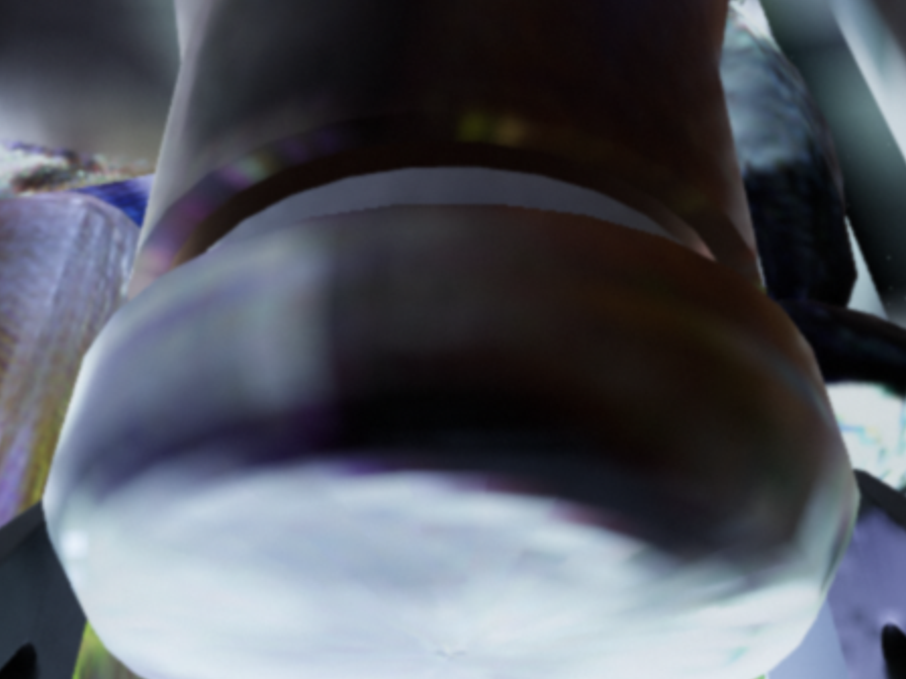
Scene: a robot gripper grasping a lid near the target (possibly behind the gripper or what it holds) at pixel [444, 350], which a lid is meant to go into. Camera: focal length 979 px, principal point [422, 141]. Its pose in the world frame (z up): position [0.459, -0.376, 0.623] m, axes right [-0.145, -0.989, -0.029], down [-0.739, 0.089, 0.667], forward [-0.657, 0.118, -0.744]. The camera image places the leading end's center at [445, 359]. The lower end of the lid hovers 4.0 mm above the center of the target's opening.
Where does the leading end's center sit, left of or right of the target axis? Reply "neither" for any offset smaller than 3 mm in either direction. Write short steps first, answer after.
Leading end at [445, 359], target at [444, 350]
Gap along the axis ≈ 4.0 mm
Pushed straight in, it lands at [446, 332]
Its miss has a component of 1.5 px right
Scale that way ≈ 7.91 px/mm
Offset = 1.5 / 7.91 = 0.2 mm
Answer: neither
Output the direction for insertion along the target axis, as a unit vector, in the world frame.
[0.00, 0.00, -1.00]
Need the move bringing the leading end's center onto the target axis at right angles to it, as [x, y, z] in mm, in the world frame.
[-3.6, 0.7, 0.0]
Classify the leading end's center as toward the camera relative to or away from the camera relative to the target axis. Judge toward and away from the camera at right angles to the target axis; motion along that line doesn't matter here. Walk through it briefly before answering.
Leading end at [445, 359], target at [444, 350]
Gap along the axis ≈ 4.0 mm
Pushed straight in, it lands at [446, 332]
Its miss has a component of 17.4 px toward the camera
Scale that way ≈ 4.81 px/mm
Offset = 17.4 / 4.81 = 3.6 mm
Answer: toward
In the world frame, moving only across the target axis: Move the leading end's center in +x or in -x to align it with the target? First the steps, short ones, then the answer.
Move right ≈ -0.2 mm, along [-0.14, -0.99, 0.00]
Move away from the camera ≈ 3.6 mm, along [-0.99, 0.14, 0.00]
x: -0.2 × -0.14 + 3.6 × -0.99 = -3.5 mm
Answer: -x
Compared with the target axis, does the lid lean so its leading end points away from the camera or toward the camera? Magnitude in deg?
1 degree toward
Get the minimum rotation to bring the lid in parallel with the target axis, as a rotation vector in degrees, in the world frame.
[-1, 1, 0]
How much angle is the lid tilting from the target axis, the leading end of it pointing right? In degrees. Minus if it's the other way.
-1
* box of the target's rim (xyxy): [162, 140, 732, 491]
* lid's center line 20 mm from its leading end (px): [448, 516]
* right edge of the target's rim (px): [729, 355]
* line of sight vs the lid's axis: 55 degrees
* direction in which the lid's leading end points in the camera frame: [0.00, -0.68, 0.73]
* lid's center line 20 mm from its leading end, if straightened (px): [443, 514]
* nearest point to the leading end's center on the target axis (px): [443, 376]
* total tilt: 2 degrees
